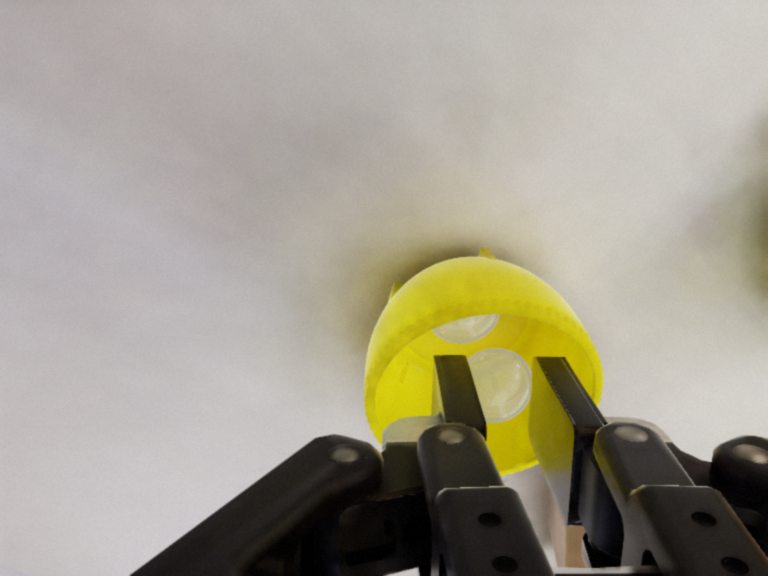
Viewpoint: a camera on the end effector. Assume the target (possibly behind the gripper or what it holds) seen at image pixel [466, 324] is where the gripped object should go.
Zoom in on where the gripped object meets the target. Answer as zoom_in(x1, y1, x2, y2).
zoom_in(380, 230, 570, 420)
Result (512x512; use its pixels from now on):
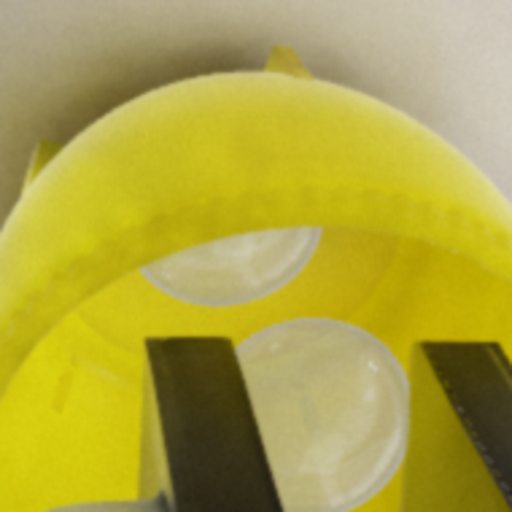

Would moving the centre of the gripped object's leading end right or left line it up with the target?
Left

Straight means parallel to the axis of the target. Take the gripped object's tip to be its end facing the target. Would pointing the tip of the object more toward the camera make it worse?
No
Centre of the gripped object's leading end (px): x=301, y=404
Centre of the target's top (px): x=232, y=254
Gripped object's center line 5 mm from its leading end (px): x=310, y=436
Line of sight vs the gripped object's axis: 35.2 degrees
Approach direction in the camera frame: [-0.06, -0.58, 0.81]
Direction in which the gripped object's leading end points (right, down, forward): [-0.02, -0.45, 0.89]
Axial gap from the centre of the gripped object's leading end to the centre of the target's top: 23 mm
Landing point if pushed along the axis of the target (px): x=260, y=248
